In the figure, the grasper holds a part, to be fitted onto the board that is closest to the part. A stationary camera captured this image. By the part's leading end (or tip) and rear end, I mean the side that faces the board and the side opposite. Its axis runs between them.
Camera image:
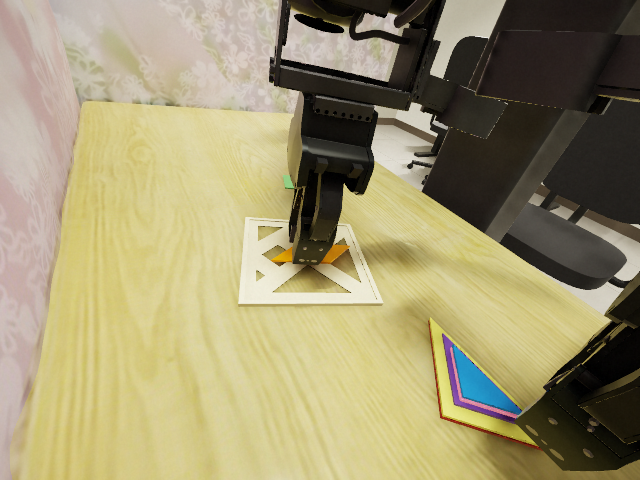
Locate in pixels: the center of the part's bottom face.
(313, 253)

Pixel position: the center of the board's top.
(306, 256)

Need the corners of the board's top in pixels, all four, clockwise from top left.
(249, 220), (346, 226), (377, 301), (244, 301)

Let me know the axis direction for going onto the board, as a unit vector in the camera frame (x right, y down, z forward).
[-0.19, 0.79, 0.58]

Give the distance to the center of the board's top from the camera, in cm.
30.1 cm

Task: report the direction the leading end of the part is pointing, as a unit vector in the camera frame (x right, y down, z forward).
[-0.19, 0.78, 0.59]

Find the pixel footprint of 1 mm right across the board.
0.9

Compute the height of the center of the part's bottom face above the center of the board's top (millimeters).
3.0 mm

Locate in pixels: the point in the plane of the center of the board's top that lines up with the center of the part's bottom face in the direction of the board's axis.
(313, 255)
